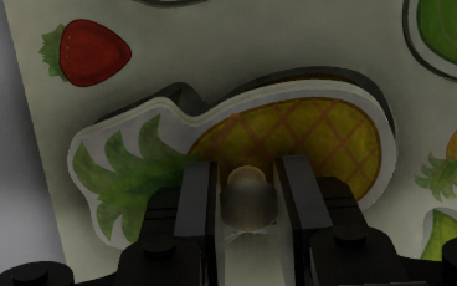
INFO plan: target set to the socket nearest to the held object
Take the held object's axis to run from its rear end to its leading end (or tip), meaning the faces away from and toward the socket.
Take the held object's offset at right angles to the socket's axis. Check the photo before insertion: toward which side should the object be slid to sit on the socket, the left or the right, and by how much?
The right, 2.7 mm
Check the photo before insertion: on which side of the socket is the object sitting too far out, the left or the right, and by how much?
The left, 2.7 mm
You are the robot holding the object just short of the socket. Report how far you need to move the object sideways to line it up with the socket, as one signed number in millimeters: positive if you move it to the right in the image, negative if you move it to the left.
+2.7 mm
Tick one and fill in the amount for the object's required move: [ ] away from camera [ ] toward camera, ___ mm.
Away from camera, 3.8 mm
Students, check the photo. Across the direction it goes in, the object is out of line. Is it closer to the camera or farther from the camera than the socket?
Closer
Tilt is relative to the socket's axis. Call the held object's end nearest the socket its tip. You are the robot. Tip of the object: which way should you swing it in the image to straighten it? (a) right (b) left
b
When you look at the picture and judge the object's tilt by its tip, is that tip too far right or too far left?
The tip is too far right.
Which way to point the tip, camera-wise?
Away from the camera.
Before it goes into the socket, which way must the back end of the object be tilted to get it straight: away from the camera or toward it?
The back end must be tilted 16° toward the camera.
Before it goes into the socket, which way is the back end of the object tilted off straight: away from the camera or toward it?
The back end is tilted 16° away from the camera.
